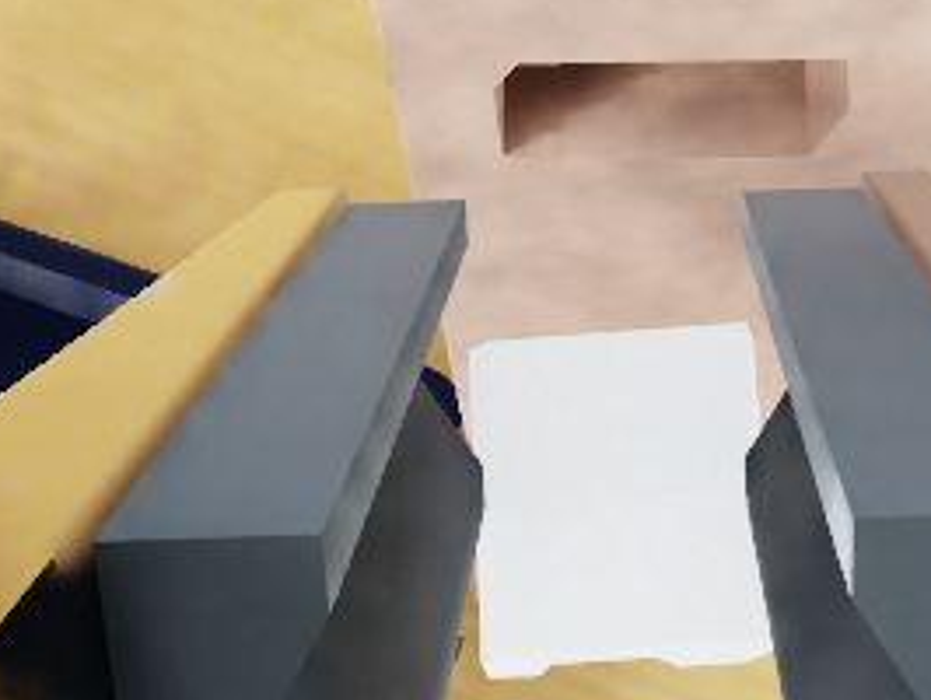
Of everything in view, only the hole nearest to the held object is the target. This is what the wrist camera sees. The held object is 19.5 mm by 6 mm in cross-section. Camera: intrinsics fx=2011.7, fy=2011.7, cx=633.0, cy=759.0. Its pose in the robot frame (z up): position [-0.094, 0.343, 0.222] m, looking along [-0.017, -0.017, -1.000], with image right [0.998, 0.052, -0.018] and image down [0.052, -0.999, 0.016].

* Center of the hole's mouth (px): (673, 111)
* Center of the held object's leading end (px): (611, 350)
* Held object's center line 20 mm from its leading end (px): (627, 630)
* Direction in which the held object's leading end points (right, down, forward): [-0.06, -0.98, 0.20]
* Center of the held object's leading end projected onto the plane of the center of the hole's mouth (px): (612, 161)
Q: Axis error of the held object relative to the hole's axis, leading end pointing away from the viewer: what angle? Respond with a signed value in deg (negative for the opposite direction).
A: -7
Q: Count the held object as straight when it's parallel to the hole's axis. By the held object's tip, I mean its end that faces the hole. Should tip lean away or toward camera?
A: away
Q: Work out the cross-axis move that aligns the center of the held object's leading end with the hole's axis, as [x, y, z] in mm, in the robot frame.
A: [4.2, 2.1, 5.3]
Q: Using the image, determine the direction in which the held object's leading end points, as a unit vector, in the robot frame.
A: [-0.11, 0.97, -0.21]
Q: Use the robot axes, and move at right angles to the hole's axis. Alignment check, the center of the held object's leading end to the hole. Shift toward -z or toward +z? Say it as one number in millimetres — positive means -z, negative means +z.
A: -5
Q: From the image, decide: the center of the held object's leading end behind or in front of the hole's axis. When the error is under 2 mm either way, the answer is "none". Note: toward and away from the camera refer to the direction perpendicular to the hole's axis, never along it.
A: Behind
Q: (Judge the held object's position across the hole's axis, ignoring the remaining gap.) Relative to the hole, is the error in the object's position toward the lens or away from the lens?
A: Away from the lens
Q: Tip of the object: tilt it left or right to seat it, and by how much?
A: Right by 3°
